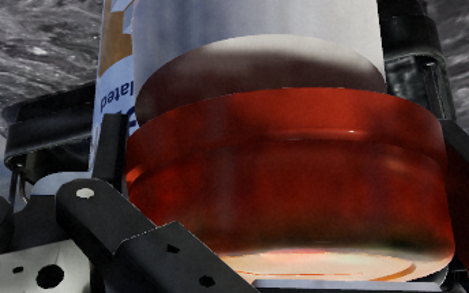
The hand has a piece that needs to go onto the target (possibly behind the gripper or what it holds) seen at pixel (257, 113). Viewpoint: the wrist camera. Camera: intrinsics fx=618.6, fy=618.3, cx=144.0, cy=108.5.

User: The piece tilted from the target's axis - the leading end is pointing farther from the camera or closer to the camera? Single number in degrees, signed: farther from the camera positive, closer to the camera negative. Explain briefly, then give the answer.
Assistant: Leading end at (275, 150)
30 mm back along its center line: (286, 272)
If it were straight, that would be at (286, 267)
The difference has a component of 6.5 px farther from the camera
At about 1.41 px/mm, that's 6.5 / 1.41 = 4.6 mm
Its rear end leans asin(4.6 / 30) = 9° that way, so its leading end points closer to the camera
So: -9
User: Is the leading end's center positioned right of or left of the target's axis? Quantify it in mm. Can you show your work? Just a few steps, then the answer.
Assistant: Leading end at (275, 150), target at (257, 113)
Gap along the axis ≈ 8.4 mm
Pushed straight on, it lands at (273, 121)
Its miss has a component of 14.9 px right
Scale that way ≈ 3.98 px/mm
Offset = 14.9 / 3.98 = 3.7 mm
So: right, 3.7 mm
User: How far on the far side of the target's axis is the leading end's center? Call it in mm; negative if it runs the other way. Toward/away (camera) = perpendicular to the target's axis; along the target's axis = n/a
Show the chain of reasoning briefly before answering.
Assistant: Leading end at (275, 150), target at (257, 113)
Gap along the axis ≈ 8.4 mm
Pushed straight on, it lands at (273, 121)
Its miss has a component of 9.0 px farther from the camera
Scale that way ≈ 2.05 px/mm
Offset = 9.0 / 2.05 = 4.4 mm
So: 4.4
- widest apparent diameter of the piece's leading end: 318 px
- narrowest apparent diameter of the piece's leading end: 107 px
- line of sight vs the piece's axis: 70 deg
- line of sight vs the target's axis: 58 deg
